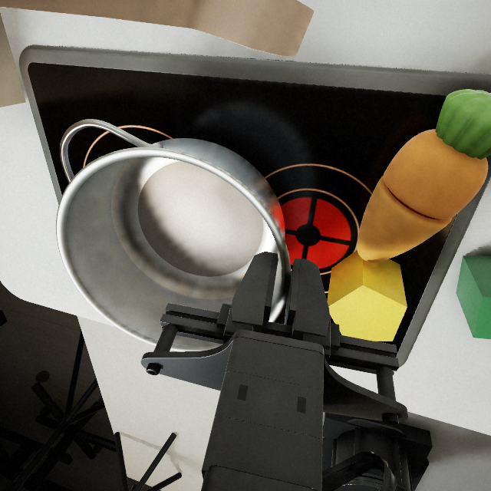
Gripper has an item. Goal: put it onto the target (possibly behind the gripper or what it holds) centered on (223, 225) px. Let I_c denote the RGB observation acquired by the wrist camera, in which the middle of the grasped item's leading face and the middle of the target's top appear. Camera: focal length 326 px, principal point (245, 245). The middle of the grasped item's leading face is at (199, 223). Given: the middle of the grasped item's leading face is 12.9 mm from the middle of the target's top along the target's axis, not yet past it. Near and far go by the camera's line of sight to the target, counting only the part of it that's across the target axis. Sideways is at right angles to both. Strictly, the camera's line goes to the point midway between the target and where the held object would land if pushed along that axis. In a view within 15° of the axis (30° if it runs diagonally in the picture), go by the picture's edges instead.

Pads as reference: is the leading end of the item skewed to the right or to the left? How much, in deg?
0°

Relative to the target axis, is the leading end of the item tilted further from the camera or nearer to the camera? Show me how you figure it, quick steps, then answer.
Leading end at (199, 223)
50 mm back along its center line: (170, 267)
If it were straight, that would be at (159, 266)
The difference has a component of 5.8 px nearer to the camera
At about 1.37 px/mm, that's 5.8 / 1.37 = 4.2 mm
Its tail end leans asin(4.2 / 50) = 5° that way, so its leading end points further from the camera
=> Further

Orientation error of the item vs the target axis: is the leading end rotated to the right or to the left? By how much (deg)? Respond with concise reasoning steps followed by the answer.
Leading end at (199, 223)
50 mm back along its center line: (170, 267)
If it were straight, that would be at (159, 266)
The difference has a component of 9.2 px to the right
At about 1.96 px/mm, that's 9.2 / 1.96 = 4.7 mm
Its tail end leans asin(4.7 / 50) = 5° that way, so its leading end points to the left
=> Left, 5°

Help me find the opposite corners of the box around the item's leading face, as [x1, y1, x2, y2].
[126, 146, 275, 285]

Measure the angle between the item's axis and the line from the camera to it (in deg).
32°

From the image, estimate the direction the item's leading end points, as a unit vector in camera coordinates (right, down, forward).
[0.17, -0.50, 0.85]

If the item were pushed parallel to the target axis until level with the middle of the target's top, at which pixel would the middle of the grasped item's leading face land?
(207, 215)
